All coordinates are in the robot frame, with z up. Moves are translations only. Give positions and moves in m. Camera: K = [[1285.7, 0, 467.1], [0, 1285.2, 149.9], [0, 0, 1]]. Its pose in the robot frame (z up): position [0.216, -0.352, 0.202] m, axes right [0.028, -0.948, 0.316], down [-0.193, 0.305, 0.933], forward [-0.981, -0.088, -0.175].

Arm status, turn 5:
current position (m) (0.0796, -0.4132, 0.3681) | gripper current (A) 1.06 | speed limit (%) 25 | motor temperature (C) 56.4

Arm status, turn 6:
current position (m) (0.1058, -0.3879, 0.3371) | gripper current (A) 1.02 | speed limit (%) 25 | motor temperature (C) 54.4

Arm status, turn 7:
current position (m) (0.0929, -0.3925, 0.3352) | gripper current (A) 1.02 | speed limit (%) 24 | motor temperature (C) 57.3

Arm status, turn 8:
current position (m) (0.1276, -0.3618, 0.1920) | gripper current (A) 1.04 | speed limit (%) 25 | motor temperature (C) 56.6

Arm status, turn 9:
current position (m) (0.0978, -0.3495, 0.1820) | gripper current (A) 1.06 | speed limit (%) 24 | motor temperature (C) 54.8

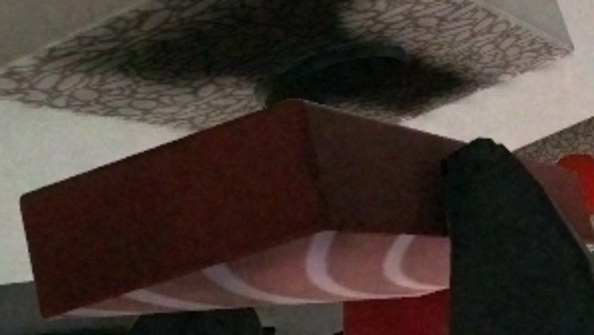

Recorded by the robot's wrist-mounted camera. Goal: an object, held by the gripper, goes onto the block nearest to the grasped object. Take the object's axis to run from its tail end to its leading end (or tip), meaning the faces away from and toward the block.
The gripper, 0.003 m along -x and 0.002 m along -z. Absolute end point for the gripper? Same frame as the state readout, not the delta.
(0.0948, -0.3495, 0.1800)
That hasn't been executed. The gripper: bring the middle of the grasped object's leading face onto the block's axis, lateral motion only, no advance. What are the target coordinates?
(0.0978, -0.3495, 0.1820)
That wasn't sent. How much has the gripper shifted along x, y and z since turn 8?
(-0.0298, 0.0123, -0.0100)
